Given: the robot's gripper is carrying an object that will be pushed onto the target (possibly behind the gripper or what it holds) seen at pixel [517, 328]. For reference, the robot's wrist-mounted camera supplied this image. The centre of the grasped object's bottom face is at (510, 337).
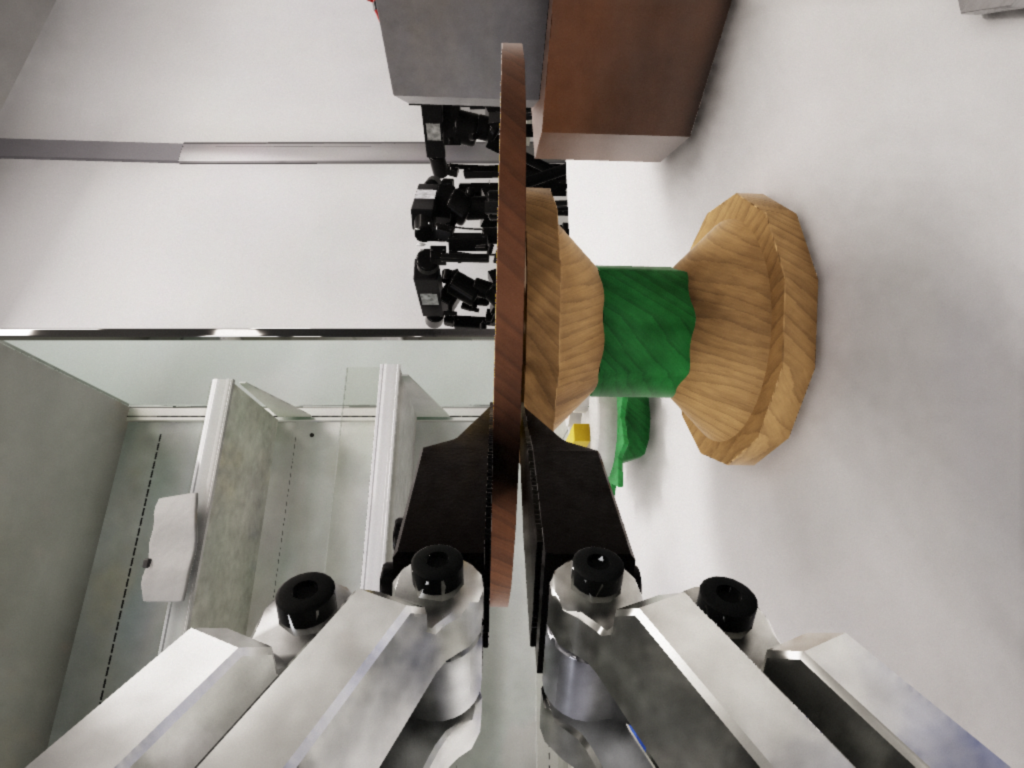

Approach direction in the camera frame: [1.00, 0.01, 0.04]
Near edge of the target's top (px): (525, 327)
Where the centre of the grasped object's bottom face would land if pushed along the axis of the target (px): (521, 337)
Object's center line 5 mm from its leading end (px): (494, 337)
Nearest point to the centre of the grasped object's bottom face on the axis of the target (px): (508, 328)
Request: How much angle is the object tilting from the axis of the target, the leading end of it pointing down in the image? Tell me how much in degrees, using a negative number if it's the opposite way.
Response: 1
